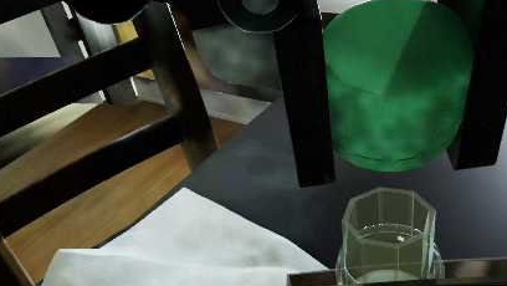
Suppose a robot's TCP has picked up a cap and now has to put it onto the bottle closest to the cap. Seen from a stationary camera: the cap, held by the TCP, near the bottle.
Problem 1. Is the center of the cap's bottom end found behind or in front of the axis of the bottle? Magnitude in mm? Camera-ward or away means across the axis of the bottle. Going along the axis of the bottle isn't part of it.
in front, 2.0 mm

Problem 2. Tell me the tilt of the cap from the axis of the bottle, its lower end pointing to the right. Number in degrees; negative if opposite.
-2.1

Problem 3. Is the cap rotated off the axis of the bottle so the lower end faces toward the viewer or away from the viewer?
away

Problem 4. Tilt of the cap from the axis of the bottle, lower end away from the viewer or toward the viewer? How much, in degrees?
away, 17.4 degrees
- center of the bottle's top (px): (388, 215)
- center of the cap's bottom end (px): (388, 118)
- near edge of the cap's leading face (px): (388, 172)
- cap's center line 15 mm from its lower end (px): (391, 58)
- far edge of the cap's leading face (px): (388, 70)
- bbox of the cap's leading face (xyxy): [322, 71, 458, 172]
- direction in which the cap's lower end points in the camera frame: [0.18, 0.54, 0.82]
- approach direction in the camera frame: [0.17, 0.77, 0.62]
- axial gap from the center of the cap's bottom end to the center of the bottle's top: 26.8 mm
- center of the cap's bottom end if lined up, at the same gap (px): (386, 112)
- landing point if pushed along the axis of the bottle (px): (389, 221)
